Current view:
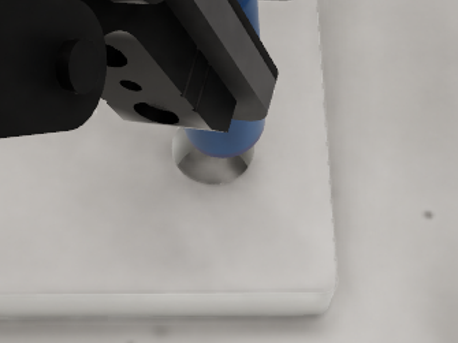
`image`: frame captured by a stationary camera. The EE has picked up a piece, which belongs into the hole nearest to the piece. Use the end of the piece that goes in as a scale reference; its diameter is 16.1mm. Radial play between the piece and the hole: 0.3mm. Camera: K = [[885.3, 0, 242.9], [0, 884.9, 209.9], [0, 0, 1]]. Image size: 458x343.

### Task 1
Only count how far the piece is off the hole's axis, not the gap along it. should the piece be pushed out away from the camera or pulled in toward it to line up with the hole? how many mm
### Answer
pushed out away from the camera, 0.9 mm
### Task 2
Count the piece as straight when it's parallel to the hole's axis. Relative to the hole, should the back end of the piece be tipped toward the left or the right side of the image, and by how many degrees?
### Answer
Toward the right side, 6 degrees
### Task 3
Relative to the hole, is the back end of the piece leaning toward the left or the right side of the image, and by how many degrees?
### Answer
Toward the left side, 6 degrees
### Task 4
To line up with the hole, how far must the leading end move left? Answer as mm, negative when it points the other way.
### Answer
2.1
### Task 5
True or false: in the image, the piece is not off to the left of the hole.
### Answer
True
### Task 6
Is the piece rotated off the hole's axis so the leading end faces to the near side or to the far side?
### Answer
Far side
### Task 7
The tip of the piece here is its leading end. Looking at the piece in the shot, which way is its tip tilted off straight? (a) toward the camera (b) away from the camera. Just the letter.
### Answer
b
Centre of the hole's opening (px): (212, 147)
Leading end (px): (224, 120)
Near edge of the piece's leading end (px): (223, 159)
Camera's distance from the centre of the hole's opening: 18.4 cm
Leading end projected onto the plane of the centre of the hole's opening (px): (223, 152)
